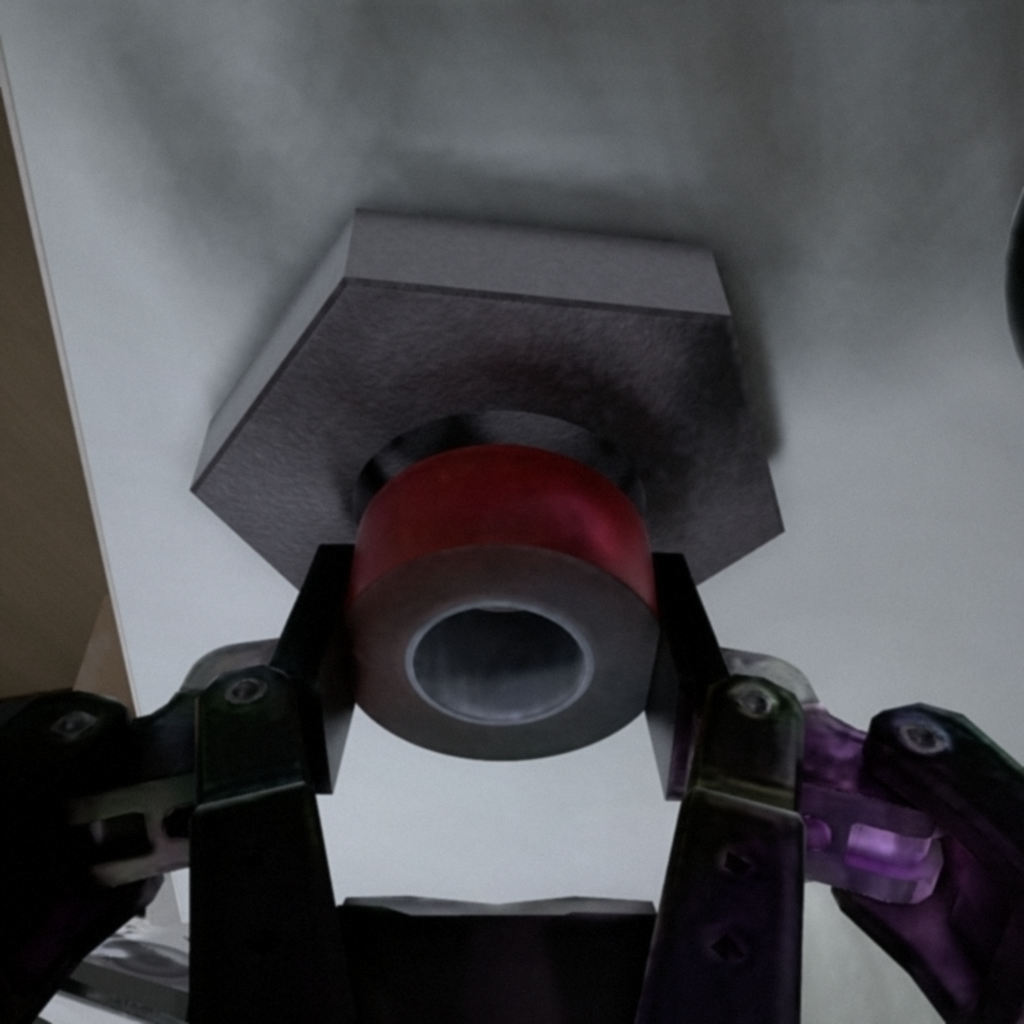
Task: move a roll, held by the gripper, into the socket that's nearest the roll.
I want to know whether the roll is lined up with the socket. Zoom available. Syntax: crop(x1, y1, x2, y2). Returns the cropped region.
crop(260, 230, 790, 760)
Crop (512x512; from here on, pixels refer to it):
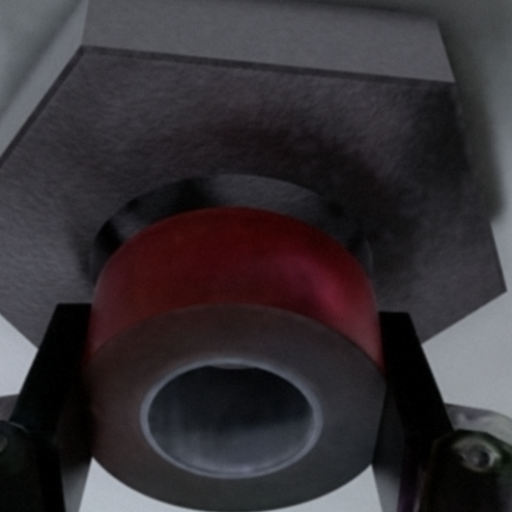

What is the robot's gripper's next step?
Tilt the roll's rear end 11 degrees away from the viewer, pivoting on its leading end. Then push it straight in.
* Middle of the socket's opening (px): (232, 274)
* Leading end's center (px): (235, 317)
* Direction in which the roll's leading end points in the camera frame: [0.01, -0.64, 0.77]

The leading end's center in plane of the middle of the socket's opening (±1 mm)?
No
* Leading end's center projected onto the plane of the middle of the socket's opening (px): (234, 275)
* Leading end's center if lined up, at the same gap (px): (233, 317)
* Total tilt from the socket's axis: 11 degrees
